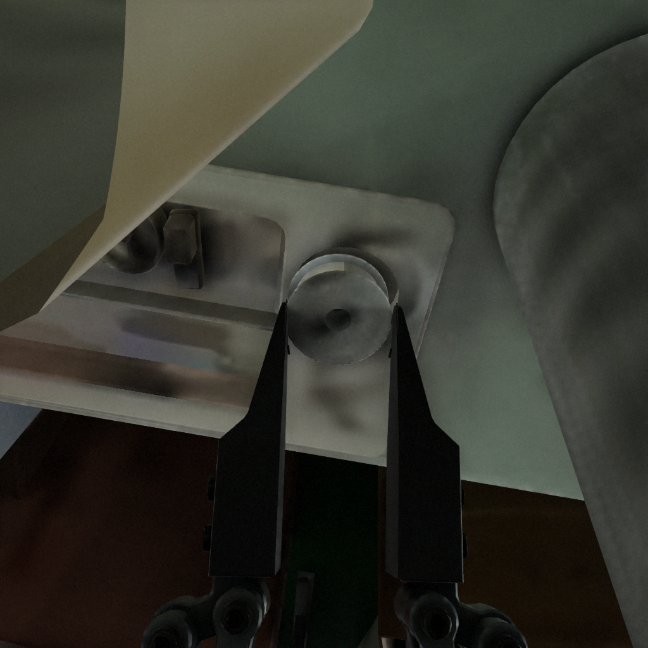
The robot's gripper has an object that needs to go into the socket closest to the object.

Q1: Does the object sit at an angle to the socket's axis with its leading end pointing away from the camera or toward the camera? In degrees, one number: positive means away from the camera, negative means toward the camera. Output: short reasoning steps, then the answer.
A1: If it were straight, the object would be seen about 35° from end-on
It's seen about 28° from end-on
Its tail end leans 35 - 28 = 7° toward the camera, so its leading end points away from the camera
So: 7
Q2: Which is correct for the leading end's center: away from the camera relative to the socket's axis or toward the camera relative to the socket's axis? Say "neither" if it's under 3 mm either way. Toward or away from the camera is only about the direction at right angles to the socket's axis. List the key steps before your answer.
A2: Leading end at (337, 299), socket at (345, 293)
Gap along the axis ≈ 3.6 mm
Pushed straight in, it lands at (338, 291)
Its miss has a component of 0.9 px toward the camera
Scale that way ≈ 3.18 px/mm
Offset = 0.9 / 3.18 = 0.3 mm
So: neither
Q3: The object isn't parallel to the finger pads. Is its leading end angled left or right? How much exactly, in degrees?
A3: 0°
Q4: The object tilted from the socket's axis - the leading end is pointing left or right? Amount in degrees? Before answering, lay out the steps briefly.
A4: Leading end at (337, 299)
10 mm back along its center line: (338, 319)
If it were straight, that would be at (333, 323)
The difference has a component of 3.6 px right
At about 4.17 px/mm, that's 3.6 / 4.17 = 0.9 mm
Its tail end leans asin(0.9 / 10) = 5° that way, so its leading end points left
So: 5° left
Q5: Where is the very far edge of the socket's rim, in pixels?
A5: (338, 334)
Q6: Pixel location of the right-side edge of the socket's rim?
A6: (398, 301)
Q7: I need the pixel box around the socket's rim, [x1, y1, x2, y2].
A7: [292, 247, 398, 335]
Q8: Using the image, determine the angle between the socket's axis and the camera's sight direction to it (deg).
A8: 34
